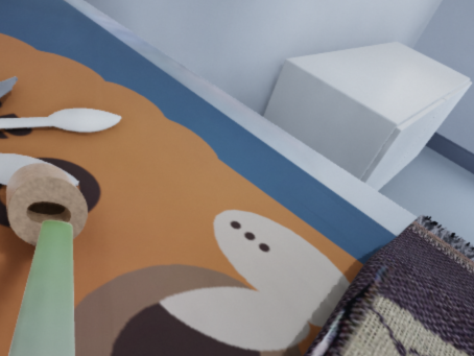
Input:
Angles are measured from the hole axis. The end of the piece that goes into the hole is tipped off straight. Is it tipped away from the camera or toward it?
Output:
away

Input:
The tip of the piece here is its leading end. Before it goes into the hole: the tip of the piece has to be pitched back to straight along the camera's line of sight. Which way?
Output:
Toward the lens

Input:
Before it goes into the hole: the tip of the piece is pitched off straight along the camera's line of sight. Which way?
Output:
Away from the lens

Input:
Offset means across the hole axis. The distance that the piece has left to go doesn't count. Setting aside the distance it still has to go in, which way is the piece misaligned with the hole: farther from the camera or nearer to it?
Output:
Nearer

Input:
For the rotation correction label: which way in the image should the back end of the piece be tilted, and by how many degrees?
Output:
Right, 7°

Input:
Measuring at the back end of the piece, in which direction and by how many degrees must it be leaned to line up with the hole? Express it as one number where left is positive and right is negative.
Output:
-7°

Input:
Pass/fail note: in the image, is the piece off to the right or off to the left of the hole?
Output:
Off to the right

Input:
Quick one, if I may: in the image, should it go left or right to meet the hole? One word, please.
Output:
left
